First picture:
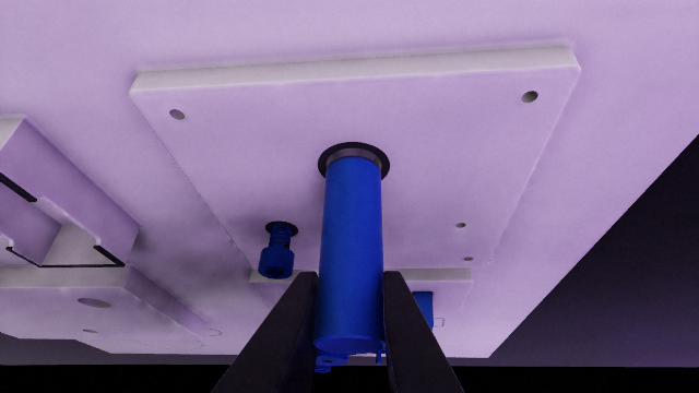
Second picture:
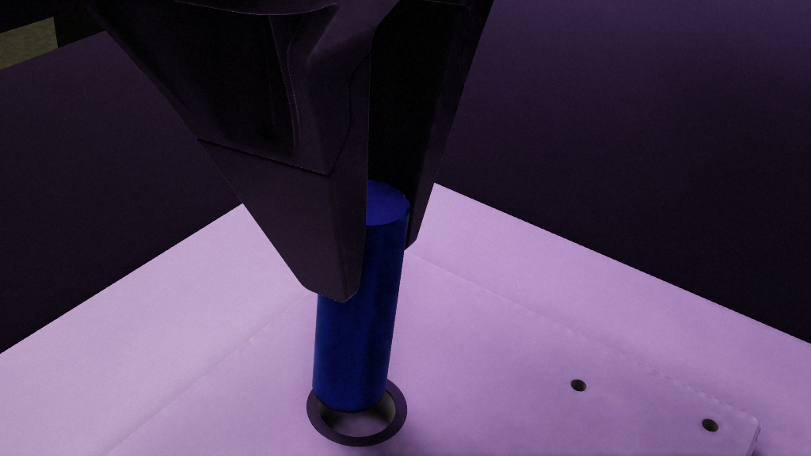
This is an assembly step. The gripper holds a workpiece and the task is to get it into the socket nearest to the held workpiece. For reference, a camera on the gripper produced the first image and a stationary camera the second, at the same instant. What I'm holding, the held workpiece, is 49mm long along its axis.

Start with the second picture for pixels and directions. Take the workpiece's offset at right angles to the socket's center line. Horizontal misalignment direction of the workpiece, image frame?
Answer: left

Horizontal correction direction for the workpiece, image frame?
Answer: right

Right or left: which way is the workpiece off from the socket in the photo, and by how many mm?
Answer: Left, 2.2 mm

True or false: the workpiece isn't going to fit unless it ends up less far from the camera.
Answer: True

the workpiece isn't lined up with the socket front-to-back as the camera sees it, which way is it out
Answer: back, away from the camera
